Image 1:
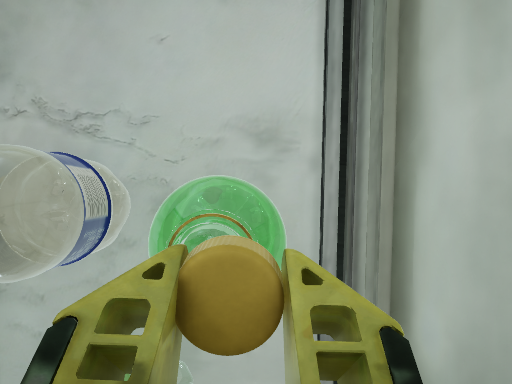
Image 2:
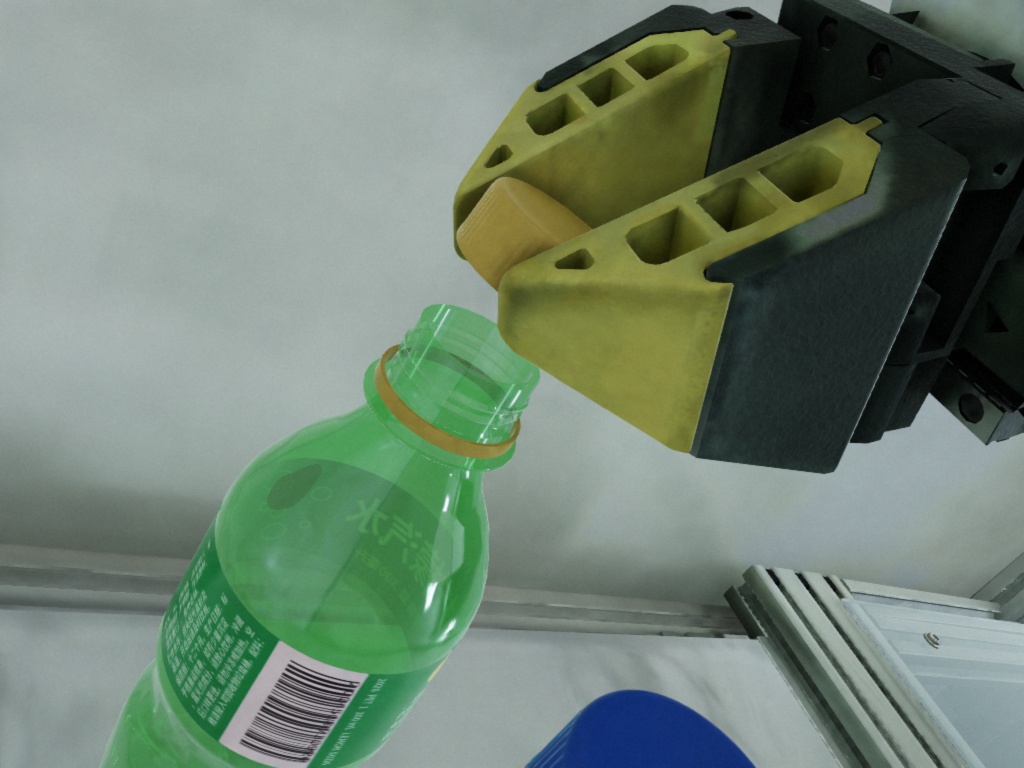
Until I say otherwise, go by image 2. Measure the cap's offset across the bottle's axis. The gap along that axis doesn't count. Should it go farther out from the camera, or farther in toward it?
Farther in toward the camera, 8.2 mm.
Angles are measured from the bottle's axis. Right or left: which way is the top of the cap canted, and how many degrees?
Right, 6 degrees
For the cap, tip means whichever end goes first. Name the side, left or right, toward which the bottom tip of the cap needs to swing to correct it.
right
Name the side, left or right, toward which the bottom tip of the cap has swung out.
left
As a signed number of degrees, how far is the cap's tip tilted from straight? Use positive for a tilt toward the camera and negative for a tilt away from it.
+2°
